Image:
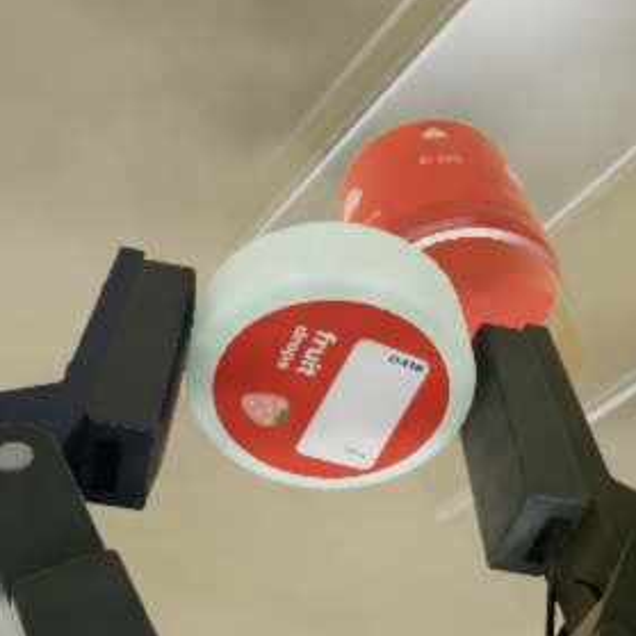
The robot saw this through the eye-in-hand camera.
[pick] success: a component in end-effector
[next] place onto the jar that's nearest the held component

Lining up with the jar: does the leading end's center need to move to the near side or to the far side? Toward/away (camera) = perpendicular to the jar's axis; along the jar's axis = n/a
Far side
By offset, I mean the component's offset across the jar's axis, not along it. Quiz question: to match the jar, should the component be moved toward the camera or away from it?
Away from it
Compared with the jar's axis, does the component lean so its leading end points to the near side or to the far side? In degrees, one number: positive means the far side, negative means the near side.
+1
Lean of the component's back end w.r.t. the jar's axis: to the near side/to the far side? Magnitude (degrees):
1 degree to the near side
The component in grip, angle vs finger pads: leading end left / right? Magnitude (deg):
0 degrees
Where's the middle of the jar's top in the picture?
[473, 369]
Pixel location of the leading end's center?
[328, 338]
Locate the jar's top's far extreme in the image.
[479, 443]
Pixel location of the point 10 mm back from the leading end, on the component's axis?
[328, 369]
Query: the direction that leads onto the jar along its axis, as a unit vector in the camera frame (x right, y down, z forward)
[0.02, -0.60, 0.80]
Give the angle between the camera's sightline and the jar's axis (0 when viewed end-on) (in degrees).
42
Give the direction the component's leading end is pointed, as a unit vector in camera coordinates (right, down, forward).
[0.03, -0.58, 0.81]
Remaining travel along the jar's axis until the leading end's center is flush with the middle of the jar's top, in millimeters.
3.1 mm
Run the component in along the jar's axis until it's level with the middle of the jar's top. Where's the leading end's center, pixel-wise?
[327, 329]
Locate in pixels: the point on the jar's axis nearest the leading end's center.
[475, 378]
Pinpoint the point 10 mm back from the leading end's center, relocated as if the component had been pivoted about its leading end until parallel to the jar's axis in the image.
[329, 370]
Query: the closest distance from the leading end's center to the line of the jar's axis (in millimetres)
33.8
